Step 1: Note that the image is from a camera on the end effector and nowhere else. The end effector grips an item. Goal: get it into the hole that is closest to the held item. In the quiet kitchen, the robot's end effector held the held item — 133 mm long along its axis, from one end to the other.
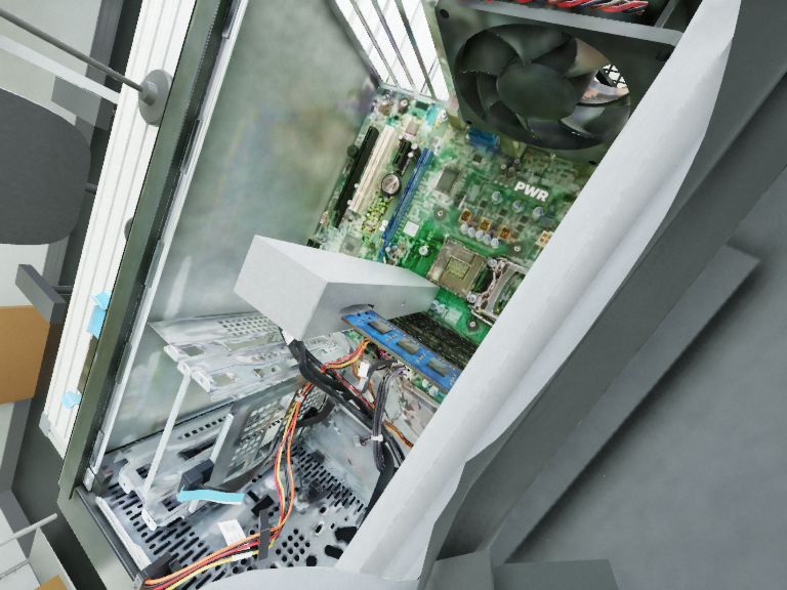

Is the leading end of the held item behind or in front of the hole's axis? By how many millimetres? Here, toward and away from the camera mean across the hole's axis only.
in front, 0.1 mm
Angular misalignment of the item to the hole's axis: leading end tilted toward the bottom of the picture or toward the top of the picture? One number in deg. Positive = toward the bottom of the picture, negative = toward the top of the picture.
-1
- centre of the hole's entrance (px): [358, 308]
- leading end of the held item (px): [358, 314]
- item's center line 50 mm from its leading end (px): [453, 379]
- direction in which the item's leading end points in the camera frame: [-0.81, -0.52, 0.27]
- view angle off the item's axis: 70°
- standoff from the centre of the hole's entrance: 1.5 mm
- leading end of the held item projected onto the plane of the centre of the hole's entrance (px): [355, 312]
